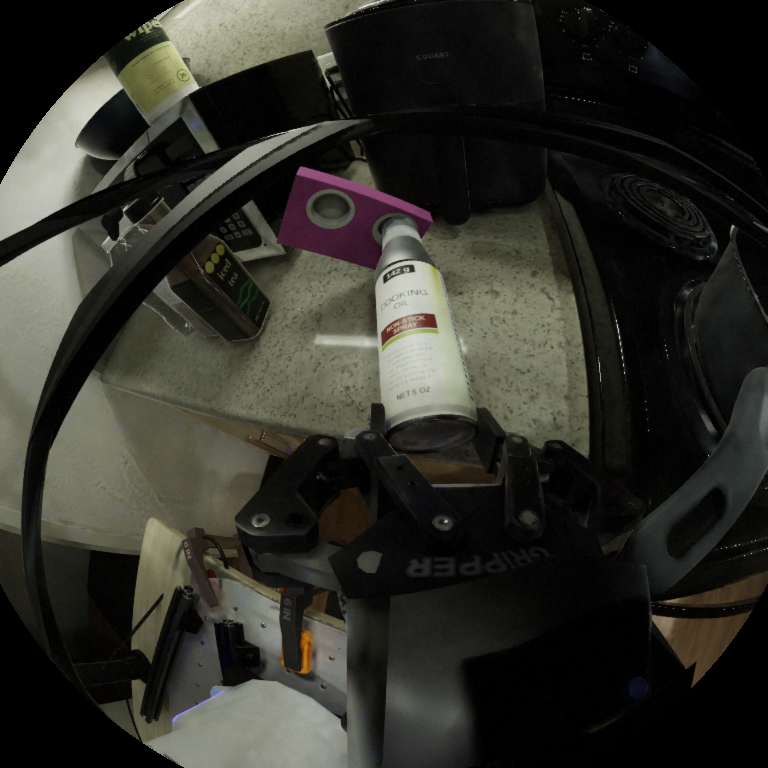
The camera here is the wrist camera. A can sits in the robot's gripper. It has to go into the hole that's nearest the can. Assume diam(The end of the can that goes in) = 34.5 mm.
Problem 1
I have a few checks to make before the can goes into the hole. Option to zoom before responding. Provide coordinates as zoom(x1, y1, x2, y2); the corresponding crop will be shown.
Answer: zoom(340, 190, 470, 320)
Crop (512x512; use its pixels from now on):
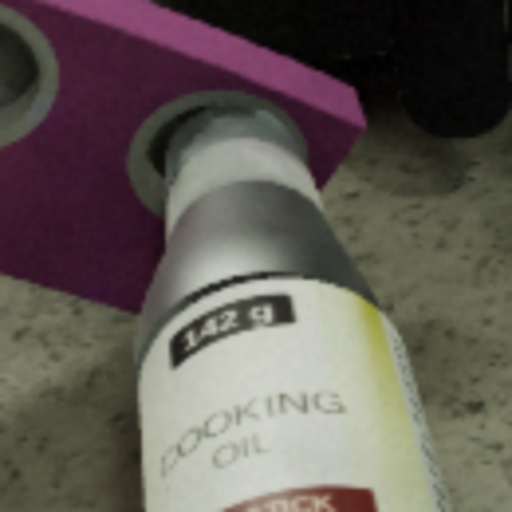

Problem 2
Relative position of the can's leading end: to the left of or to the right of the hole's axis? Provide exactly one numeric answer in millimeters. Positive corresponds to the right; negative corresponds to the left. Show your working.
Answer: Leading end at (232,159), hole at (218,164)
Gap along the axis ≈ 1.2 mm
Pushed straight in, it lands at (231,156)
Its miss has a component of 14.1 px to the right
Scale that way ≈ 3.99 px/mm
Offset = 14.1 / 3.99 = 3.5 mm
Answer: 3.5

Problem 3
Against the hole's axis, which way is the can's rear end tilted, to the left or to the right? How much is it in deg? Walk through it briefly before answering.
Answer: Leading end at (232,159)
50 mm back along its center line: (252,269)
If it were straight, that would be at (248,281)
The difference has a component of 4.9 px to the right
At about 4.56 px/mm, that's 4.9 / 4.56 = 1.1 mm
Its rear end leans asin(1.1 / 50) = 1° that way, so its leading end points to the left
Answer: Right, 1°

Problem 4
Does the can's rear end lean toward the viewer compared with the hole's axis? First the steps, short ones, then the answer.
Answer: If it were straight, the can would be seen about 34° from end-on
It's seen about 30° from end-on
Its rear end leans 34 - 30 = 4° toward the viewer, so its leading end points away from the viewer
Answer: Yes

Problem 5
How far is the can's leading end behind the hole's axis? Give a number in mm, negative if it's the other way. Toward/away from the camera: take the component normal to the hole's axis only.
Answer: -1.9

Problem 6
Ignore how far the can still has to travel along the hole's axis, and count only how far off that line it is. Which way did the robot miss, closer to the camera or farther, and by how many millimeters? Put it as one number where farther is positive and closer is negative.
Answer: -1.9 mm
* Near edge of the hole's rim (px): (209,104)
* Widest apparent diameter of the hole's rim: 147 px
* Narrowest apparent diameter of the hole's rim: 115 px
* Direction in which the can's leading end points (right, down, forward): [-0.05, -0.86, 0.51]
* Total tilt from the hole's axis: 4°
